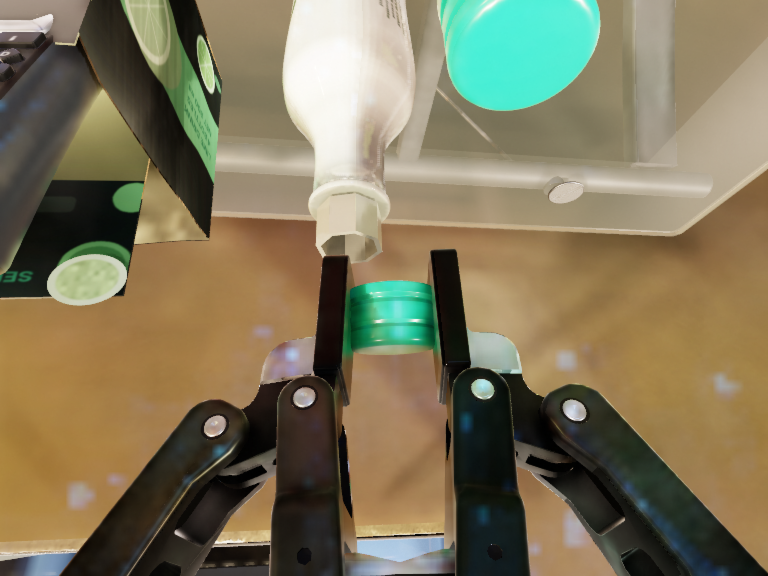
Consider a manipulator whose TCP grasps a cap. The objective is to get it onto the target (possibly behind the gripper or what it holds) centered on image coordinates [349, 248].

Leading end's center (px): (390, 292)
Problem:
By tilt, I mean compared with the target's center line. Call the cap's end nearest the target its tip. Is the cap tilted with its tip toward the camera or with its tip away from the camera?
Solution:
It's tilted 10° with its tip toward the camera.
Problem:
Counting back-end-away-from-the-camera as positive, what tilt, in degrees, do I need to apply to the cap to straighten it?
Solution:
-10 degrees
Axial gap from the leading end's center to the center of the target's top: 15.9 mm
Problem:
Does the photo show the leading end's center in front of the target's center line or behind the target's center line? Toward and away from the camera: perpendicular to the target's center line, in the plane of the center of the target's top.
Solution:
In front
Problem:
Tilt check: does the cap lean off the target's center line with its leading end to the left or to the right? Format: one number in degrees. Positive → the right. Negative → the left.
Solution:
-1
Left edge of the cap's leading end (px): (346, 293)
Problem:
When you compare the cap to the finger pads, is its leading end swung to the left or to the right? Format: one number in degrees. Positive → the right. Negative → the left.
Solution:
0
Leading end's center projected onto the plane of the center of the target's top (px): (388, 244)
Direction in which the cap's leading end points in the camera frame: [-0.04, -0.97, 0.26]
